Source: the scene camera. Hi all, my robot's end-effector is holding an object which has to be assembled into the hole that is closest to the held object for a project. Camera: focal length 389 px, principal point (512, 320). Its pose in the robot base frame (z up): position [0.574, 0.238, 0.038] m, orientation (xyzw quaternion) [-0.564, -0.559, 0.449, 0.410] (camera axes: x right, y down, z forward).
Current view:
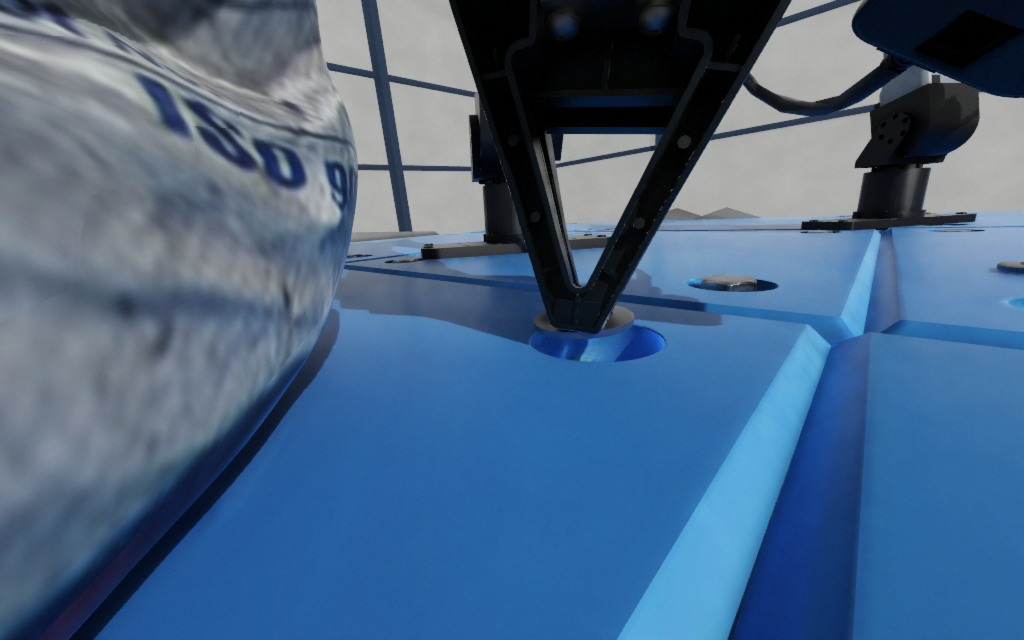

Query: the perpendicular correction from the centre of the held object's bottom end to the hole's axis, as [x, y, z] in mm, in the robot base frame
[1.5, 3.4, 0.0]
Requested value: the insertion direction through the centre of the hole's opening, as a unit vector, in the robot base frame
[0.00, 0.00, -1.00]
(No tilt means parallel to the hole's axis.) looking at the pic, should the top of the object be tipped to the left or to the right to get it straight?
right
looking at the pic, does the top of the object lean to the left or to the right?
left
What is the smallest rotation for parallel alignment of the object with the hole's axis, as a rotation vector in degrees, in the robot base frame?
[-3, 0, 0]
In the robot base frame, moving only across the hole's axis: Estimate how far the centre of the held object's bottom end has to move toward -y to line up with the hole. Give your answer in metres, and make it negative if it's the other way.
-0.0034
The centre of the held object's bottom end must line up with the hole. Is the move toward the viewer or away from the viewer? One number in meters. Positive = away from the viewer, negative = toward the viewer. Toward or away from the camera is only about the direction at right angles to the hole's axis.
-0.0009
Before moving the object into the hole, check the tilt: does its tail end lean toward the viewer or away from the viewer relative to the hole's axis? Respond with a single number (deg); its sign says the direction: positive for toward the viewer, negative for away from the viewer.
0.7
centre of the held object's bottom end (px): (583, 323)
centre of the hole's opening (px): (595, 337)
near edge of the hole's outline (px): (596, 362)
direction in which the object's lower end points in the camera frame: [0.11, 0.96, 0.26]
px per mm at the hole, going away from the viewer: 1.0
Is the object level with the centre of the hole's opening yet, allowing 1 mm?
no
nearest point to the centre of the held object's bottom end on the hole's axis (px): (595, 324)
